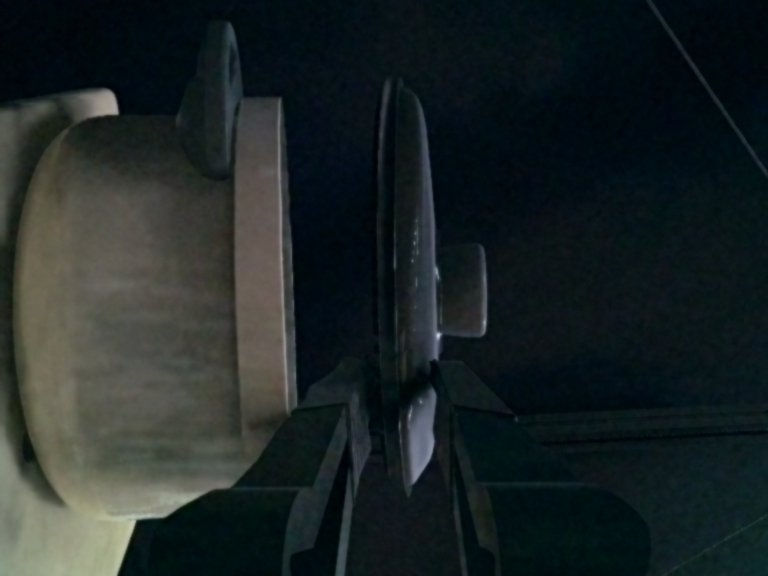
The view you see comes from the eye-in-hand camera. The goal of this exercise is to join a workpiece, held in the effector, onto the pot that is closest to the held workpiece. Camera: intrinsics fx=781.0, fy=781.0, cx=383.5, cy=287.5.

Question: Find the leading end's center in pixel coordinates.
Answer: (388, 286)
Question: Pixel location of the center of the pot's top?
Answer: (290, 309)
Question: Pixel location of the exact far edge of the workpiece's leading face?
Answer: (398, 288)
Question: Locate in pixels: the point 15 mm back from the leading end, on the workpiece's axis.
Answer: (439, 285)
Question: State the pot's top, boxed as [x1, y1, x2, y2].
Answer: [279, 96, 298, 522]
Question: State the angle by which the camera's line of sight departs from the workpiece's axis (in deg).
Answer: 86.2
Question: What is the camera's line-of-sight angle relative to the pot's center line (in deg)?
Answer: 88.6
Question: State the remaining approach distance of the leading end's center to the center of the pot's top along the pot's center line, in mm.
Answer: 28.6 mm
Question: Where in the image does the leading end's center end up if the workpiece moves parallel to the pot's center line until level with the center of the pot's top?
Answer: (290, 290)
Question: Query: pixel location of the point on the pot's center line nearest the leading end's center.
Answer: (392, 305)
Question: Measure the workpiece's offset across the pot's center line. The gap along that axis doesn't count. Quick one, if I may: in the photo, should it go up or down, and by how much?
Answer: Down, 5.5 mm
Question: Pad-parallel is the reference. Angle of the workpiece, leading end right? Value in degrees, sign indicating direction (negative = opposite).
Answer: -88.8
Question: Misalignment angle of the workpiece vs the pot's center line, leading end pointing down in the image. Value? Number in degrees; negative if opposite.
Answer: -0.9
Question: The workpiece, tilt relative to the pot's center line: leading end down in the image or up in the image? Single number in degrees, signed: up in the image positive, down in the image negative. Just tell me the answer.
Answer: +0.9
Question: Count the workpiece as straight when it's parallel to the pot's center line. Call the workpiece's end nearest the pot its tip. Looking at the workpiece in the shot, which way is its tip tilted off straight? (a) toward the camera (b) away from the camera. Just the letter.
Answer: b
